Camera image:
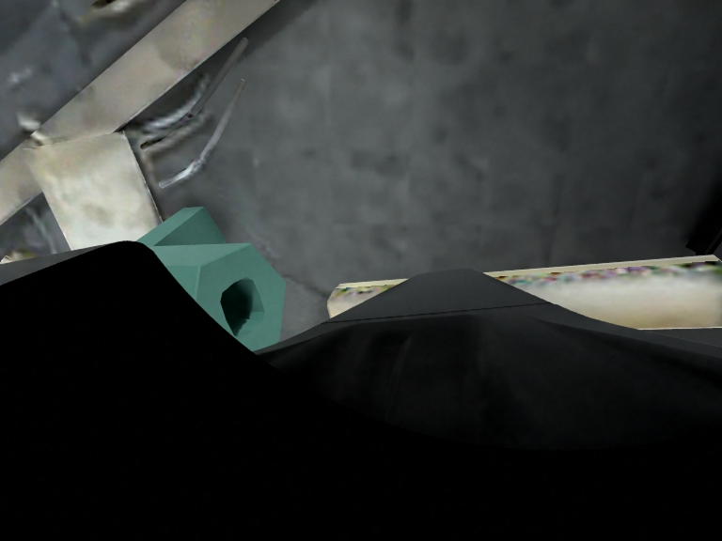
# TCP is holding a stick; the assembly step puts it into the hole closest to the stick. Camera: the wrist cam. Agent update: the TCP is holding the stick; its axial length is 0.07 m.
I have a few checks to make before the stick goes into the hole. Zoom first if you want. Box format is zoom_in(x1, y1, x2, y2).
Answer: zoom_in(150, 190, 380, 420)
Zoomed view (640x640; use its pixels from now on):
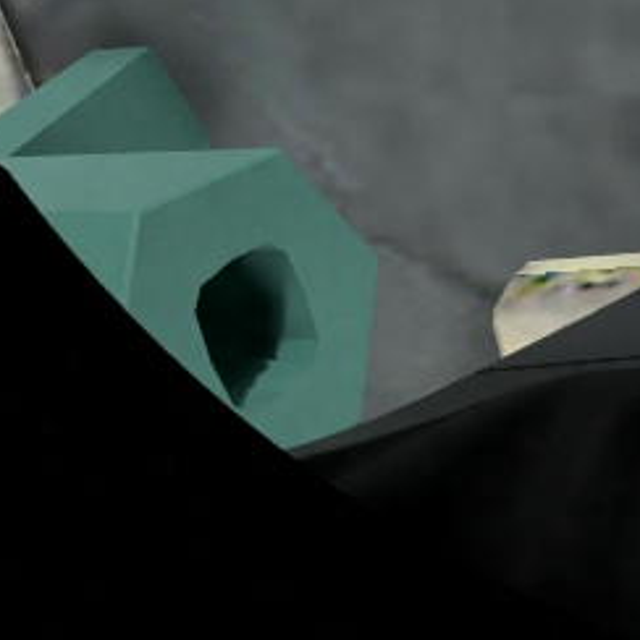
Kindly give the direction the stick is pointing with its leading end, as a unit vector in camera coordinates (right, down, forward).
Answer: [-0.91, 0.08, 0.41]
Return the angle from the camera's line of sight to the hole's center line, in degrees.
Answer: 42
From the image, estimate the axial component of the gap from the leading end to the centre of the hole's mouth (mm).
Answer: 21.3
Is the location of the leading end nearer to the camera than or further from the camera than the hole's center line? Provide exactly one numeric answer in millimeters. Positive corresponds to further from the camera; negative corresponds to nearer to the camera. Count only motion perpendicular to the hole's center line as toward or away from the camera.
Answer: 7.7
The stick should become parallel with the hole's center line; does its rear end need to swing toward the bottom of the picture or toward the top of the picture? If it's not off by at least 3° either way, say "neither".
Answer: Down
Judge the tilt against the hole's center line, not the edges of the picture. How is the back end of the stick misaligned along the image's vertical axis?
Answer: Tilted up
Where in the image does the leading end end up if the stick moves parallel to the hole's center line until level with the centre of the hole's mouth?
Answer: [327, 320]
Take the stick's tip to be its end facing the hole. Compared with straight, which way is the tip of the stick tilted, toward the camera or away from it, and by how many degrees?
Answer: Toward the camera, 9°
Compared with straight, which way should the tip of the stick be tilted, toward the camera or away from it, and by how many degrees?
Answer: Away from the camera, 9°
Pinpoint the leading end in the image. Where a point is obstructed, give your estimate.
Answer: [517, 335]
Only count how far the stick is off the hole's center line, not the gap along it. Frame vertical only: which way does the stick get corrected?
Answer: Toward the bottom
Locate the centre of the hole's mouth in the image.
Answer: [260, 327]
